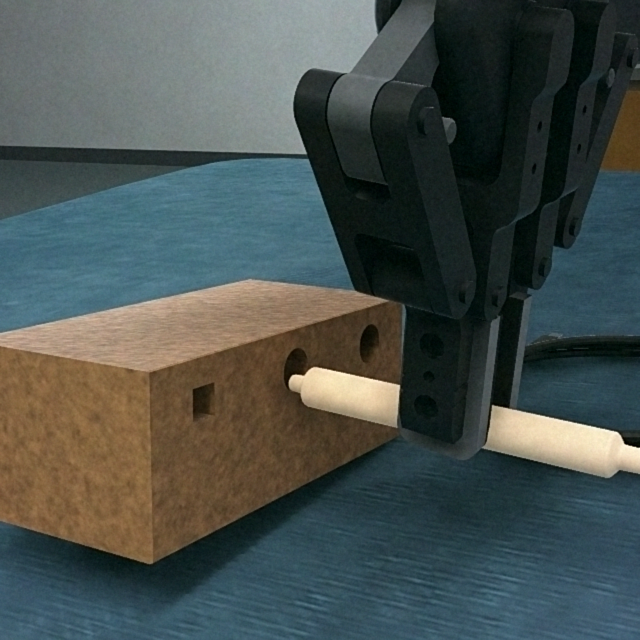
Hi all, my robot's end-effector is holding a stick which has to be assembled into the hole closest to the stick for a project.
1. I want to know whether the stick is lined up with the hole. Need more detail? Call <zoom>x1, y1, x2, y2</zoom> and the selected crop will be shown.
<zoom>200, 290, 410, 500</zoom>
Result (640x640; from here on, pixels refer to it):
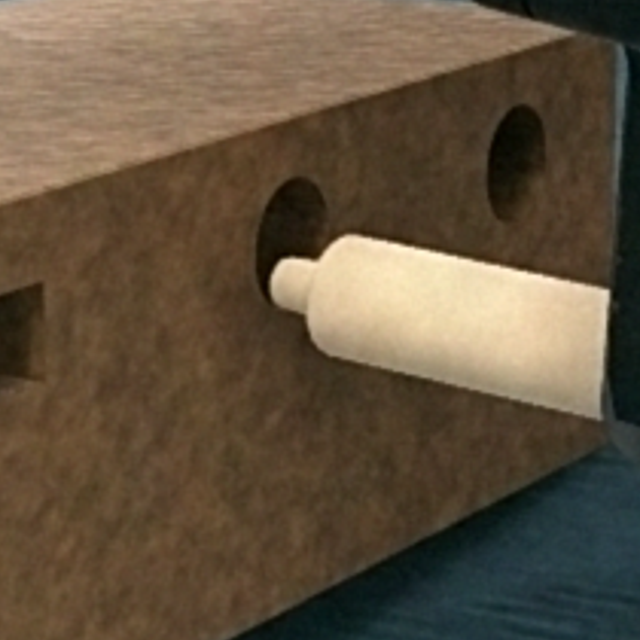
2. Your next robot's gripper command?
Tilt the stick's tail end 3° toward the top of the picture, pivoting on its leading end. Move the stick 3.5 mm toward the top of the picture and 5.5 mm further from the camera. Then slide it straight in.
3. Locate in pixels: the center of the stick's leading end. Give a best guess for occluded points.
(279, 280)
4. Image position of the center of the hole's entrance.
(292, 243)
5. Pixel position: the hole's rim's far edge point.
(327, 249)
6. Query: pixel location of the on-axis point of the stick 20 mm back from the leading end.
(467, 323)
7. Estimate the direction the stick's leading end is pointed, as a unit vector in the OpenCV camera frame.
[-0.84, -0.16, 0.52]
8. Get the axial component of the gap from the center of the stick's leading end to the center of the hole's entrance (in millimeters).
2.7
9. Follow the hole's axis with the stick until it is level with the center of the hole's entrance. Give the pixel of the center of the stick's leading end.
(254, 276)
